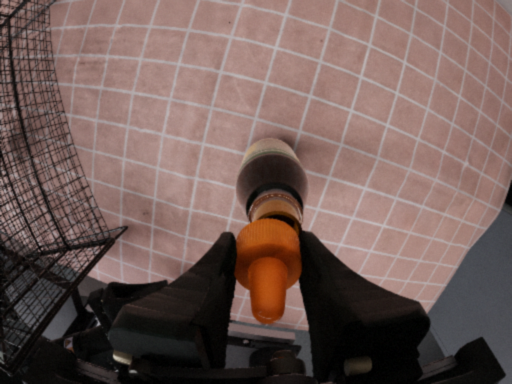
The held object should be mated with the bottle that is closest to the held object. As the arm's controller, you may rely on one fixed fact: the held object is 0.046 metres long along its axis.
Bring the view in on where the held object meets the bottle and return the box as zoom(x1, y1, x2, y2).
zoom(190, 160, 340, 310)
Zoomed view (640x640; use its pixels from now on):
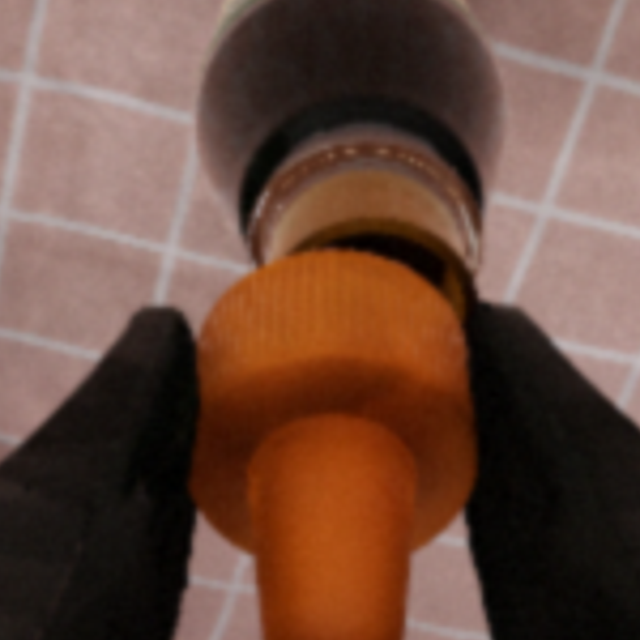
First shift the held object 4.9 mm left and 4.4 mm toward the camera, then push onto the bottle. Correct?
No. That move goes the wrong way. Swing the held object's rear end 3° toward the camera, pivoting on its leading end. Shift the held object 4.9 mm right and 4.4 mm toward the camera. Then guide it straight on.
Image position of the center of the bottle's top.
[370, 316]
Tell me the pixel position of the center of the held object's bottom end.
[330, 366]
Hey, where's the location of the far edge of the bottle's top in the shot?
[374, 407]
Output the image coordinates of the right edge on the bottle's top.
[480, 309]
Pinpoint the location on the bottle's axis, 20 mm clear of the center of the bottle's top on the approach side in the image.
[379, 415]
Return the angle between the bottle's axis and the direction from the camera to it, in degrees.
30°
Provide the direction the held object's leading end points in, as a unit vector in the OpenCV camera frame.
[0.02, -0.38, 0.92]
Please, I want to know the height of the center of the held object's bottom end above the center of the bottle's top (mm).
3.3 mm
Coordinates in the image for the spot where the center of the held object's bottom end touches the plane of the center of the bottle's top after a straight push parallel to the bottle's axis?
[330, 351]
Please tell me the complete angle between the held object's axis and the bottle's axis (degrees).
3°
